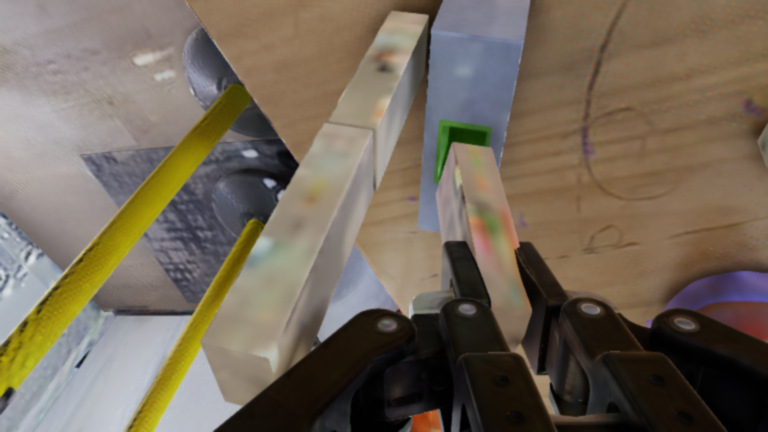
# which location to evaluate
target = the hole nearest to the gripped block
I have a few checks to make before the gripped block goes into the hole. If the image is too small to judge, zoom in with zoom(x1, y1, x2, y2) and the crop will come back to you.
zoom(300, 60, 560, 320)
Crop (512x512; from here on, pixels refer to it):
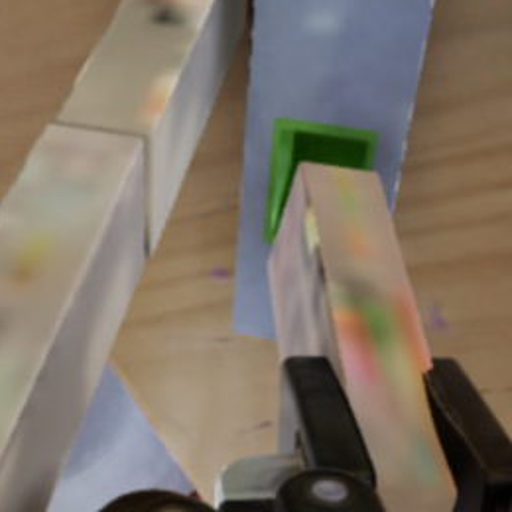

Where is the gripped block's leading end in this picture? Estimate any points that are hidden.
[320, 219]

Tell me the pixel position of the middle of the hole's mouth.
[317, 190]

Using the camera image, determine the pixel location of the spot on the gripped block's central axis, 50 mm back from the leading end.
[356, 414]

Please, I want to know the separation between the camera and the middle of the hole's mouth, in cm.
21.4 cm

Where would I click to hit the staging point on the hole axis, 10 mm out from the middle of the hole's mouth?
[309, 223]

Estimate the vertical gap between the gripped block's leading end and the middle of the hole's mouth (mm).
7.1 mm

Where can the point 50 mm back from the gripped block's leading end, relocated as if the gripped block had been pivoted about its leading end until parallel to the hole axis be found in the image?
[273, 419]

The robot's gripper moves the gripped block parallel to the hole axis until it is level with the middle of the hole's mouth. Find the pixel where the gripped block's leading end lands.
[326, 196]

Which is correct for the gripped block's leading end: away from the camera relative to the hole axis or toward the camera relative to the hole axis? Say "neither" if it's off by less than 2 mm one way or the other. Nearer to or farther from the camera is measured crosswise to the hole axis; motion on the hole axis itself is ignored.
neither

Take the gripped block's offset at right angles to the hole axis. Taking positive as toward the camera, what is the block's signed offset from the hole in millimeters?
-1.0 mm

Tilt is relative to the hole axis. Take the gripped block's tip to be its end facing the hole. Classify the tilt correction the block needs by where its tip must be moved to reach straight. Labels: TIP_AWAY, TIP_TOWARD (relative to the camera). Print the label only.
TIP_TOWARD

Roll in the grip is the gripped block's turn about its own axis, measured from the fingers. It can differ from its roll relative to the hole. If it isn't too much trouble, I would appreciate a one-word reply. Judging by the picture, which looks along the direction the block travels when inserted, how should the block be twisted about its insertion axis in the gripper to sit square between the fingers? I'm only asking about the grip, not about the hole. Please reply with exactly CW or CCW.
CCW

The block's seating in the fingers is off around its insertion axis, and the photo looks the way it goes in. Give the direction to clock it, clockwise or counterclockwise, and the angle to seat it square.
counterclockwise, 8.8°

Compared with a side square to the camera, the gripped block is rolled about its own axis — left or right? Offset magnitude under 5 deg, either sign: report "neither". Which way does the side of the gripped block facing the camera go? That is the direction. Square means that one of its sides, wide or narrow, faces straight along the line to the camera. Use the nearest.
right

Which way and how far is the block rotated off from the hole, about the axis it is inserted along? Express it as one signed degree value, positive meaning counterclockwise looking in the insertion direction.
-9.6°

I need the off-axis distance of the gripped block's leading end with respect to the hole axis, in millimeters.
2.2 mm
